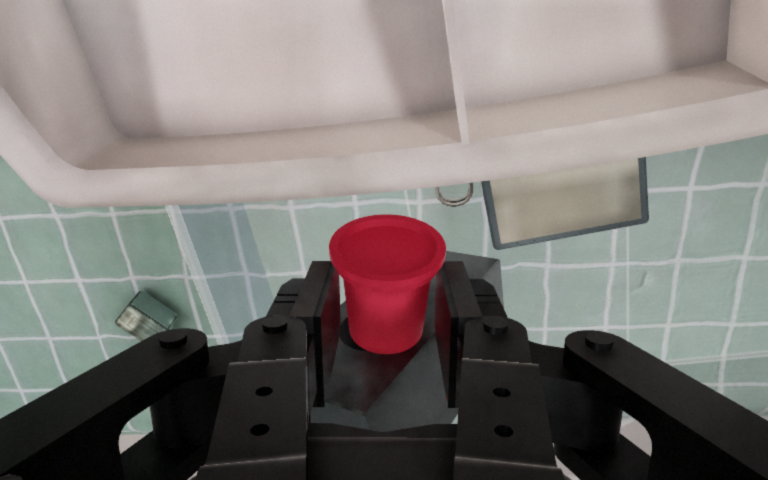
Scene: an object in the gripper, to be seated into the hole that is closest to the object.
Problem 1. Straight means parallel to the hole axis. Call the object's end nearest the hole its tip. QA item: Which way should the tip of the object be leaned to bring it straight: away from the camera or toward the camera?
The tip should be leaned 9° toward the camera.

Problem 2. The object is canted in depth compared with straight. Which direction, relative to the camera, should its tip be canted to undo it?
Toward the camera

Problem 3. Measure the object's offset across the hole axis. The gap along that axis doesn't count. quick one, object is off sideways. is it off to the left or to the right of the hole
to the right

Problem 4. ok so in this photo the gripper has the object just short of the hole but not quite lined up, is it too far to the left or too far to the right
too far to the right

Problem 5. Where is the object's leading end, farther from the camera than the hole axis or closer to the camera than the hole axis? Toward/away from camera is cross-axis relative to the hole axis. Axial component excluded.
Closer

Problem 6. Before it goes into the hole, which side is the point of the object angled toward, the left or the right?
It's angled toward the left.

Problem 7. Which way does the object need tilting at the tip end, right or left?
Right
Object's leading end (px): [385, 332]
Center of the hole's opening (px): [378, 325]
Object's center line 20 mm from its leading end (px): [386, 277]
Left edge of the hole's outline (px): [338, 333]
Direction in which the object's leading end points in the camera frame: [-0.01, 0.83, 0.56]
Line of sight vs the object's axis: 47°
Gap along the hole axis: 2 mm
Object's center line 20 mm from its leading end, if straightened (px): [374, 272]
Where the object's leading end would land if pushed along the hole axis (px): [387, 338]
